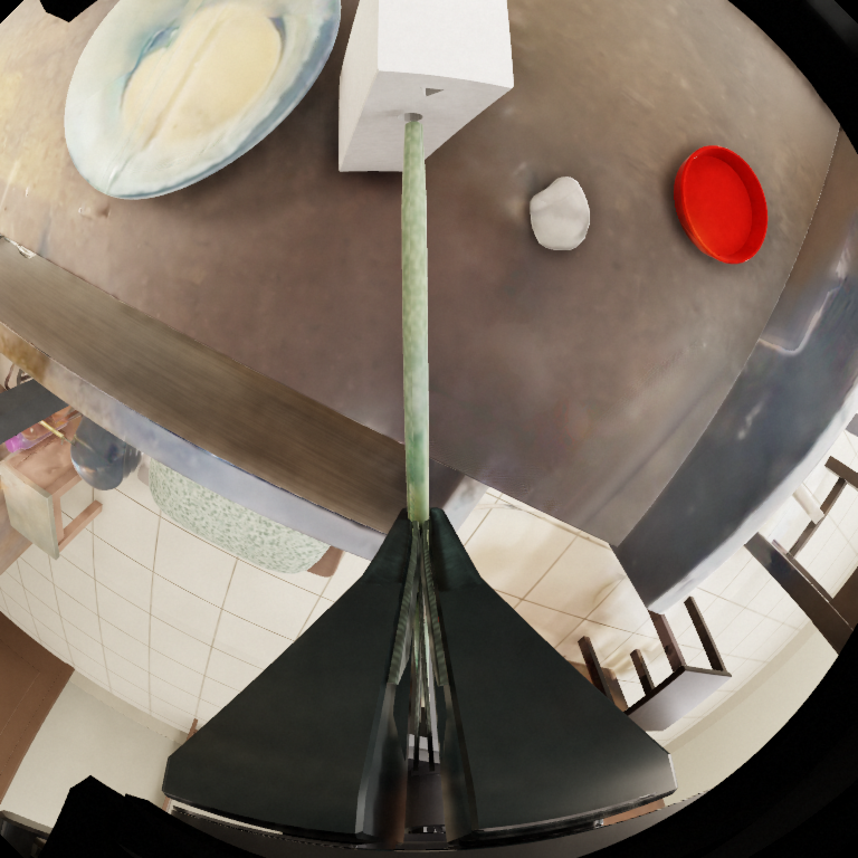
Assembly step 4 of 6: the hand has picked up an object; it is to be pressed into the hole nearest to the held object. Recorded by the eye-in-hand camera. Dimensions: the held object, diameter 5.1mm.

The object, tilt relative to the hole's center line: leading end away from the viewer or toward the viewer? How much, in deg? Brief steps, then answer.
If it were straight, the object would be seen about 69° from end-on
It's seen about 61° from end-on
Its back end leans 69 - 61 = 8° toward the viewer, so its leading end points away from the viewer
Answer: 8 degrees away
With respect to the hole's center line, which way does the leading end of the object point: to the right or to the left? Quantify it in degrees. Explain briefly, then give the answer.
Leading end at (413, 122)
50 mm back along its center line: (415, 340)
If it were straight, that would be at (418, 337)
The difference has a component of 3.1 px to the left
At about 4.62 px/mm, that's 3.1 / 4.62 = 0.7 mm
Its back end leans asin(0.7 / 50) = 1° that way, so its leading end points to the right
Answer: 1 degree right
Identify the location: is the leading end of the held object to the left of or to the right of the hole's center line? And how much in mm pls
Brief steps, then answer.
Leading end at (413, 122), hole at (410, 117)
Gap along the axis ≈ 3.1 mm
Pushed straight in, it lands at (413, 110)
Its miss has a component of 3.5 px to the right
Scale that way ≈ 4.46 px/mm
Offset = 3.5 / 4.46 = 0.8 mm
Answer: 0.8 mm right
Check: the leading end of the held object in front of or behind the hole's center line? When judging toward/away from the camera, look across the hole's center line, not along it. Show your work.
Leading end at (413, 122), hole at (410, 117)
Gap along the axis ≈ 3.1 mm
Pushed straight in, it lands at (413, 110)
Its miss has a component of 7.2 px toward the viewer
Scale that way ≈ 1.55 px/mm
Offset = 7.2 / 1.55 = 4.6 mm
Answer: In front
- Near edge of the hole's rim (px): (410, 112)
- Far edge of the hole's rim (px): (410, 121)
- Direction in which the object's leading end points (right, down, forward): [-0.01, -0.97, -0.25]
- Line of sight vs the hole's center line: 68 degrees
